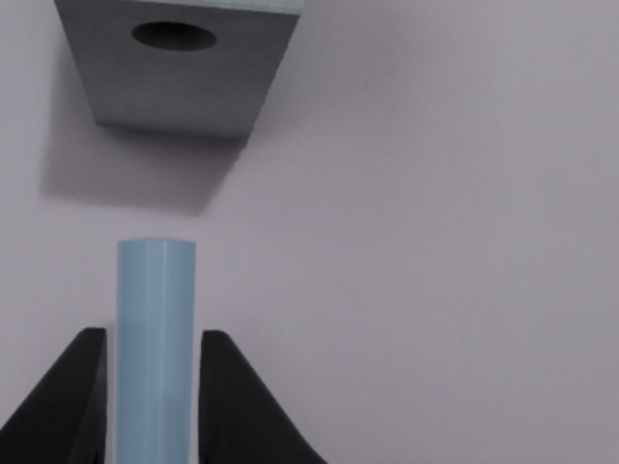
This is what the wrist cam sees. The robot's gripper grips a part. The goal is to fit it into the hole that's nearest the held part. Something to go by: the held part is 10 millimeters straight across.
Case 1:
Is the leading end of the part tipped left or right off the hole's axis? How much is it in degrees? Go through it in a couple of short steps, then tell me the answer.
Leading end at [156, 237]
20 mm back along its center line: [153, 404]
If it were straight, that would be at [141, 405]
The difference has a component of 11.9 px right
At about 8.34 px/mm, that's 11.9 / 8.34 = 1.4 mm
Its rear end leans asin(1.4 / 20) = 4° that way, so its leading end points left
So: left, 4°

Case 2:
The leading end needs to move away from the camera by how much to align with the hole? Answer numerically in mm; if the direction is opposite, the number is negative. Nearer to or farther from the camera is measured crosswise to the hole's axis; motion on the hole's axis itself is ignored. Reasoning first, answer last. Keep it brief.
Leading end at [156, 237], hole at [174, 37]
Gap along the axis ≈ 23.9 mm
Pushed straight in, it lands at [173, 54]
Its miss has a component of 16.9 px farther from the camera
Scale that way ≈ 2.51 px/mm
Offset = 16.9 / 2.51 = 6.7 mm
So: -6.7

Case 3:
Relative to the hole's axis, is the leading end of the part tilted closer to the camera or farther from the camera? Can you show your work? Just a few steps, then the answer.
Leading end at [156, 237]
20 mm back along its center line: [153, 404]
If it were straight, that would be at [141, 405]
The difference has a component of 1.3 px farther from the camera
At about 0.67 px/mm, that's 1.3 / 0.67 = 1.9 mm
Its rear end leans asin(1.9 / 20) = 5° that way, so its leading end points closer to the camera
So: closer

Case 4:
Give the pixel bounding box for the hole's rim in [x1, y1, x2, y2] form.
[130, 21, 217, 51]

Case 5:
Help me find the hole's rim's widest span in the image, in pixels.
87 px

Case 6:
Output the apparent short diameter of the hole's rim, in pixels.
28 px

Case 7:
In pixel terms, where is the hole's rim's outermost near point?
[175, 22]

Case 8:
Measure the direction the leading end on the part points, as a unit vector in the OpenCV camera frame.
[0.02, -0.99, 0.14]
